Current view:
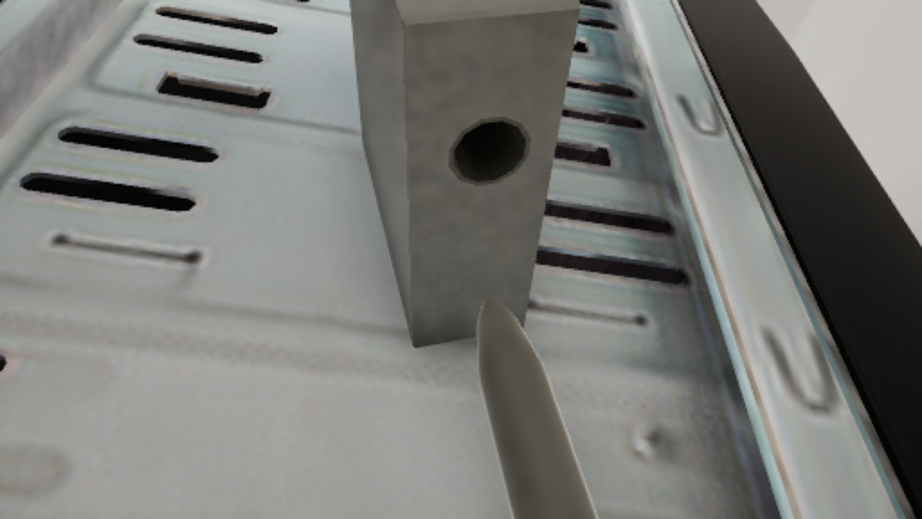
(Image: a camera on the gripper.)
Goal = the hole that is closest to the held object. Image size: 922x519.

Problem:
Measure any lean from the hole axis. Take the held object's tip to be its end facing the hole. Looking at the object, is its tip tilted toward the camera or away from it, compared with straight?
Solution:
away
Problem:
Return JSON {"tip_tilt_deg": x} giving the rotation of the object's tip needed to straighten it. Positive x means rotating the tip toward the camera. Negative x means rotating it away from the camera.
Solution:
{"tip_tilt_deg": 11}
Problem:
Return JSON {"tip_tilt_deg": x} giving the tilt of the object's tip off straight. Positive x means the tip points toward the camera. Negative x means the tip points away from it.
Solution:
{"tip_tilt_deg": -11}
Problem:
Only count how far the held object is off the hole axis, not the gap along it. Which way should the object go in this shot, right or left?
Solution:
It should go right.
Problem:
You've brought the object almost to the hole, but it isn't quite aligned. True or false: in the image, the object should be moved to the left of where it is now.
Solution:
False
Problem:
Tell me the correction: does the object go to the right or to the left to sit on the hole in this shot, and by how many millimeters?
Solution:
To the right, 5.3 millimeters
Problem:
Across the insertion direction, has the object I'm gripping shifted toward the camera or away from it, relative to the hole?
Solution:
It has shifted away from the camera.
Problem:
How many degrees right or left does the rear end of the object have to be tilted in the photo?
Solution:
2° right.
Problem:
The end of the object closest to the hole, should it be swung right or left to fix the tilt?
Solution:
It should be swung left.
